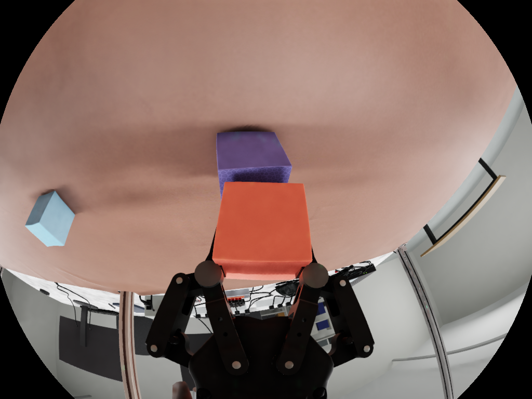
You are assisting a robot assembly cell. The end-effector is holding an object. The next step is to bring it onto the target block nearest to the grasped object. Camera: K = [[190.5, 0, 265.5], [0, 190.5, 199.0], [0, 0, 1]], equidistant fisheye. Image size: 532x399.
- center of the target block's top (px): [254, 194]
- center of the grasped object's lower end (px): [262, 203]
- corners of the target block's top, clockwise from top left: [217, 170], [292, 166], [281, 211], [222, 217]
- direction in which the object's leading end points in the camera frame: [0.00, -0.82, 0.57]
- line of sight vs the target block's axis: 48.0°
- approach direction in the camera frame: [-0.20, -0.74, 0.64]
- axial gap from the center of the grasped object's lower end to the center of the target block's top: 10 mm
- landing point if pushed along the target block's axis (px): [260, 195]
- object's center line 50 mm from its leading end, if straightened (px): [275, 256]
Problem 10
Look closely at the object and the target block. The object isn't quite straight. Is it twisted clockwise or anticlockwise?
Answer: anticlockwise
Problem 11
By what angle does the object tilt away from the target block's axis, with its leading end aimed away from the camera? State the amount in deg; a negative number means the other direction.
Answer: -4.8
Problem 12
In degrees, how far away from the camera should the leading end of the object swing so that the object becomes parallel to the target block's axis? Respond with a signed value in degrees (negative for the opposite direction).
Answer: 4.8
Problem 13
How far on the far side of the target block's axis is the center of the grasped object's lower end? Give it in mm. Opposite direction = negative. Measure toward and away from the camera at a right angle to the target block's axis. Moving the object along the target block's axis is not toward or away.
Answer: 4
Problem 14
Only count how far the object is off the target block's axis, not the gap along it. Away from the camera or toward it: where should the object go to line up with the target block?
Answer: Toward it
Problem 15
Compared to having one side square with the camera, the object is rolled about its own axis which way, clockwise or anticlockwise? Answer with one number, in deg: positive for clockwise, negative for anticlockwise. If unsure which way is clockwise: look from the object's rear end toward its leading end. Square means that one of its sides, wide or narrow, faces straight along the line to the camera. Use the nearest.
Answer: 2.5
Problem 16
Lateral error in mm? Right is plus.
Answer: 5 mm
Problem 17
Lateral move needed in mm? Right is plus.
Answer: -5 mm
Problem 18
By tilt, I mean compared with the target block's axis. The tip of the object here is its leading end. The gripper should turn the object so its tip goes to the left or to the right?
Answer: So the tip goes to the left.
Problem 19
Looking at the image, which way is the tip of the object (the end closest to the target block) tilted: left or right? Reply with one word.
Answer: right
